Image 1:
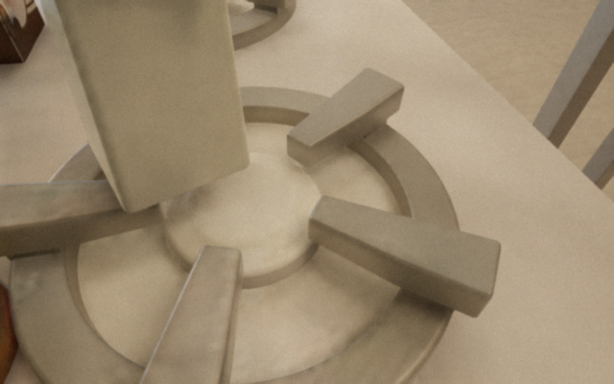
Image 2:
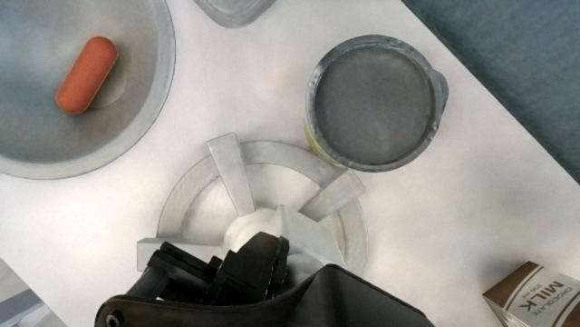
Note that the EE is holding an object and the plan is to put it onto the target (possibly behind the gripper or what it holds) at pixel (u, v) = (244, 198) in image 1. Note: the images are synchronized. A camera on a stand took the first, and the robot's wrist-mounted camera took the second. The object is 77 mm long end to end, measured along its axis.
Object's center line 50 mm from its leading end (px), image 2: (298,279)
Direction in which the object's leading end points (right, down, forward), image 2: [-0.05, -0.06, 1.00]

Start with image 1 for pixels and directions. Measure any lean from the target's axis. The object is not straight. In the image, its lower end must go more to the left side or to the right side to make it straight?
right

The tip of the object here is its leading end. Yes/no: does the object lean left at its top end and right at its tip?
no
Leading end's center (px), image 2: (292,243)
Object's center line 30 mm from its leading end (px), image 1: (142,48)
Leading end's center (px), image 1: (169,154)
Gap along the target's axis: 1.62 cm
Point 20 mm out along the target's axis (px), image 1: (237,148)

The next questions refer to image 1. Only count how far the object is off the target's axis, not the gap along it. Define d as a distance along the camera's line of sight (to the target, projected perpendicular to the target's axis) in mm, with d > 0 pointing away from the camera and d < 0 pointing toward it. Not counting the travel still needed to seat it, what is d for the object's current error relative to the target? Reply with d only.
7.1

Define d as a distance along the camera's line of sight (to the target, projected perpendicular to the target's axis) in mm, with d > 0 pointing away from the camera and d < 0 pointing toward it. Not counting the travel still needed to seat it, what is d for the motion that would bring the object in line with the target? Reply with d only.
-7.1

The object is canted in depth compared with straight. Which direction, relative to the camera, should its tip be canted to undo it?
Away from the camera

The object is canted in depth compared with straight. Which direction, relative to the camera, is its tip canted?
Toward the camera
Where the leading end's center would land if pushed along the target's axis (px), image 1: (181,193)
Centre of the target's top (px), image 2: (261,249)
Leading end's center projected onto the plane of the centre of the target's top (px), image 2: (291,237)
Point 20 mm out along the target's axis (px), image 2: (259,258)

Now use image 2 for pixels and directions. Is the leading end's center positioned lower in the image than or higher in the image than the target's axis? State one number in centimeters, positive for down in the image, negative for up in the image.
-0.70

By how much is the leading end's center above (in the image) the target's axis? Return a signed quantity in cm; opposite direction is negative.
0.70
